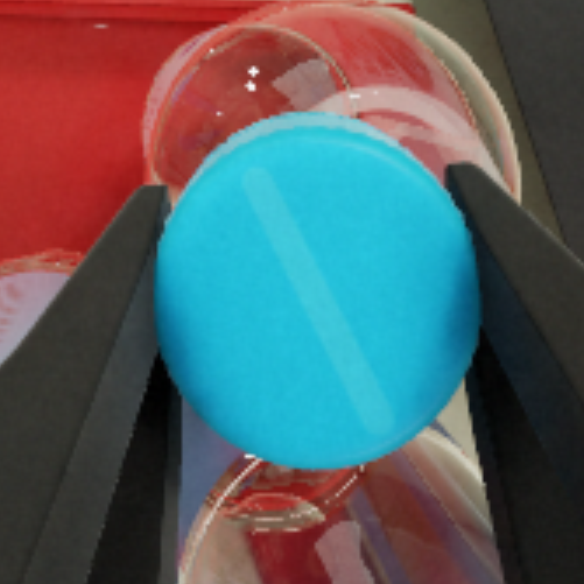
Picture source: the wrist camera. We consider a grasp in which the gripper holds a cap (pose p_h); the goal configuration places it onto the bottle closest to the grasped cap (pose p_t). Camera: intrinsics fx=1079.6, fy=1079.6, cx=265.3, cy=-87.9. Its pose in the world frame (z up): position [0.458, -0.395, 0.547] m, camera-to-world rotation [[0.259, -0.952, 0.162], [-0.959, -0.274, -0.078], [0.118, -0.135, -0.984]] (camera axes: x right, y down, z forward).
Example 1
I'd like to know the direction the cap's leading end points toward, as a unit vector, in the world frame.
[0.04, -0.13, -0.99]
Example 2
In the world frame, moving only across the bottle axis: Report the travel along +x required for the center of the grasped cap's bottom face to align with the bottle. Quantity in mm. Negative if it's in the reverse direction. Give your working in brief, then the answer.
Move right ≈ 13.4 mm, along [0.26, -0.97, 0.00]
Move down in the image ≈ -1.1 mm, along [-0.97, -0.26, 0.00]
x: 13.4 × 0.26 + -1.1 × -0.97 = 4.6 mm
Answer: 4.6
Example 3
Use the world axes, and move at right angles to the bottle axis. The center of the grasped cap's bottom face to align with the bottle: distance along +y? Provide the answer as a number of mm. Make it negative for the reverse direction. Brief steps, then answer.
Move right ≈ 13.4 mm, along [0.26, -0.97, 0.00]
Move down in the image ≈ -1.1 mm, along [-0.97, -0.26, 0.00]
y: 13.4 × -0.97 + -1.1 × -0.26 = -12.7 mm
Answer: -12.7
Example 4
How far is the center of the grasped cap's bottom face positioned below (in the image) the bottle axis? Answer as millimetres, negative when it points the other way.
1.1
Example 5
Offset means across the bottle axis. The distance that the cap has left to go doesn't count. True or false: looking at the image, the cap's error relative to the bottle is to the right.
False
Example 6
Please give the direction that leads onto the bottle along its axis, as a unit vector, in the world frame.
[0.00, 0.00, -1.00]
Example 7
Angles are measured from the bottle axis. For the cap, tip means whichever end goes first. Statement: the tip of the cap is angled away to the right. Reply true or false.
true
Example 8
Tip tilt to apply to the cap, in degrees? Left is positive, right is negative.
+8°
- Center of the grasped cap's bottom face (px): [311, 255]
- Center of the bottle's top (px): [420, 232]
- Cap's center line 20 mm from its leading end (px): [316, 297]
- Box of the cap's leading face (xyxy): [169, 111, 453, 405]
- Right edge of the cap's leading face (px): [453, 256]
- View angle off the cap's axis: 10 degrees
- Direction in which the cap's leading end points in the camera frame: [0.02, 0.14, 0.99]
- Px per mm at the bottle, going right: 8.7
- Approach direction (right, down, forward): [-0.12, 0.14, 0.98]
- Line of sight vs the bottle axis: 17 degrees
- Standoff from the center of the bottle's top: 6.4 mm
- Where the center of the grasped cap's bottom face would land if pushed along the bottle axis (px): [301, 245]
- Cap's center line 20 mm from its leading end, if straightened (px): [348, 296]
